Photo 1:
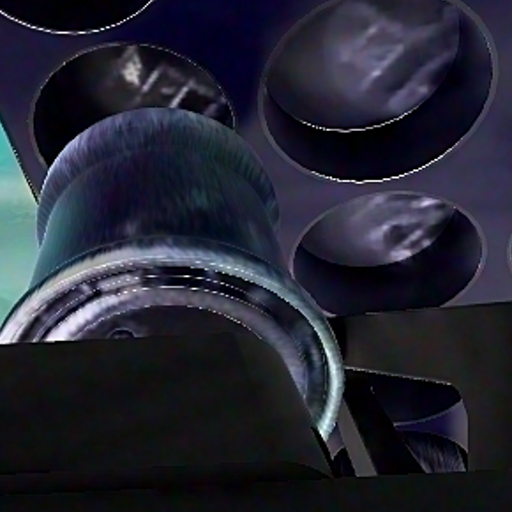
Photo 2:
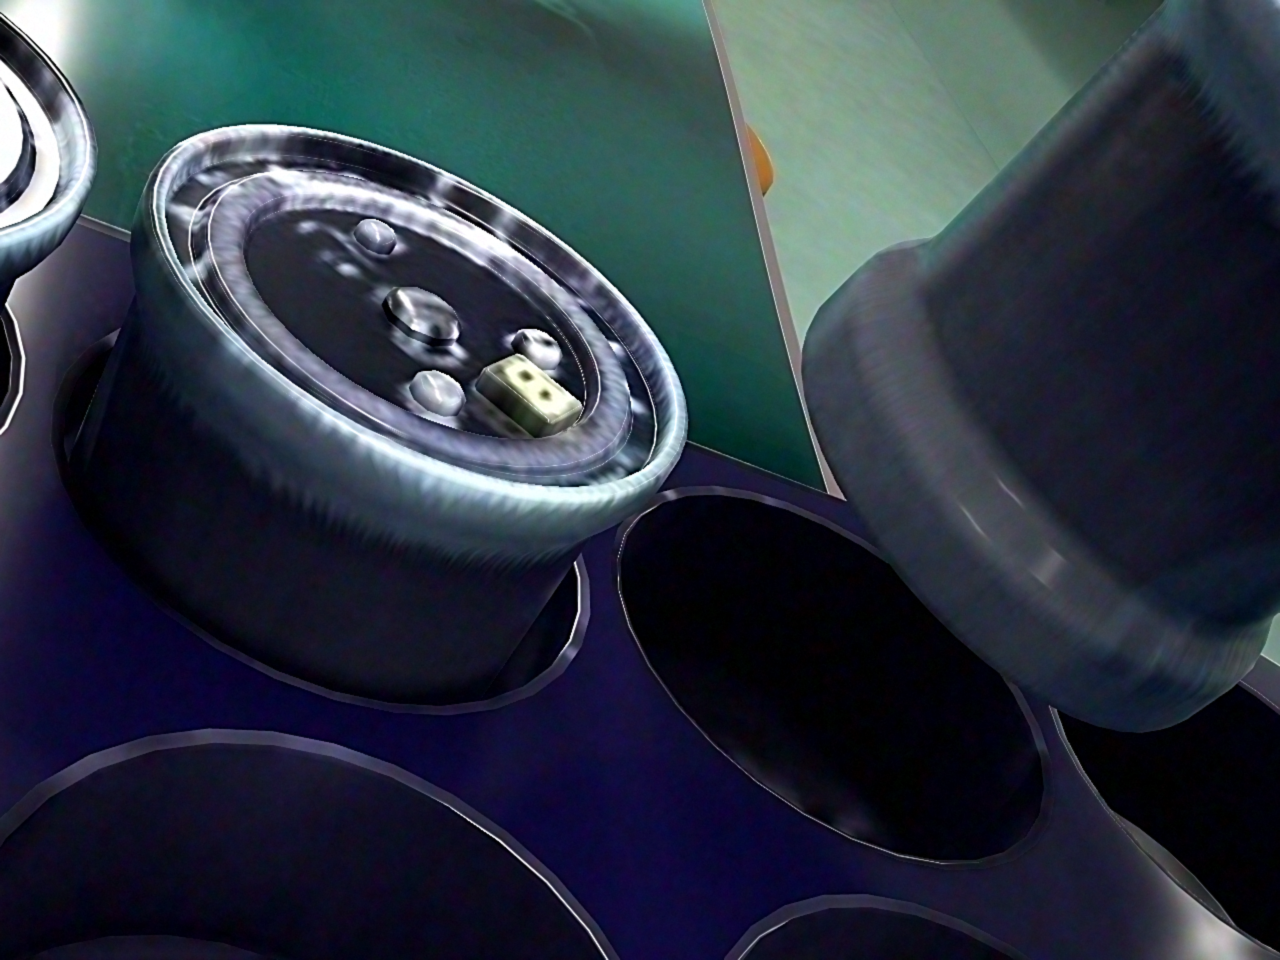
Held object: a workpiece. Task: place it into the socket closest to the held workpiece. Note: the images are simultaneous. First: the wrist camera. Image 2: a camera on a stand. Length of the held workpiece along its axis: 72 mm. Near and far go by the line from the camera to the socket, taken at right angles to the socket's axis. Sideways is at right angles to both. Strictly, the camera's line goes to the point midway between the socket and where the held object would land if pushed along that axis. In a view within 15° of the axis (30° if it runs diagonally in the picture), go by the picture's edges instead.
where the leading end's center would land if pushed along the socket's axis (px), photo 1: (169, 137)
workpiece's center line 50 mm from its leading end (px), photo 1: (162, 327)
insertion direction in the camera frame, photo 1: [0.09, -0.58, 0.81]
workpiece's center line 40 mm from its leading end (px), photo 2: (1241, 306)
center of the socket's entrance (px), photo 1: (133, 136)
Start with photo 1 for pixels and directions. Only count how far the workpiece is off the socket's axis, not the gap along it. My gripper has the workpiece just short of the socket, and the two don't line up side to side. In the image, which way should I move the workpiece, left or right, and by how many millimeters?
Left, 13.0 mm
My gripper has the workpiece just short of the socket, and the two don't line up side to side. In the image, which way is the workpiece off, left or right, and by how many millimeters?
Right, 13.0 mm
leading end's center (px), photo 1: (157, 213)
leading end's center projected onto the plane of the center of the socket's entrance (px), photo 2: (836, 719)
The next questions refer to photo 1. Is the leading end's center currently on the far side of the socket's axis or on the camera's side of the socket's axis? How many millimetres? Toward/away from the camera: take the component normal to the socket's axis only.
camera's side, 2.6 mm
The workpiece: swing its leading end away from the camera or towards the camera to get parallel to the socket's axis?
towards
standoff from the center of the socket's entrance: 41.9 mm
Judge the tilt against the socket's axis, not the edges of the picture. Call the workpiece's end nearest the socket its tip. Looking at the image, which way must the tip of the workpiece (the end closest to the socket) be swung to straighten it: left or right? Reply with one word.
right
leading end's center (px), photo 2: (1006, 502)
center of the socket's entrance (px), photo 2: (835, 663)
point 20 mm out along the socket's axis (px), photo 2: (909, 566)
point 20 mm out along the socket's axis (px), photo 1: (125, 169)
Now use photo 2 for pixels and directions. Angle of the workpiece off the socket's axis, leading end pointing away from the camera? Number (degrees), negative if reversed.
3
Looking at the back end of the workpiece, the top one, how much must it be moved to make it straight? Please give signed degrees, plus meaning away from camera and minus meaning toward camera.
+3°
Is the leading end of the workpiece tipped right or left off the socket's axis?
left
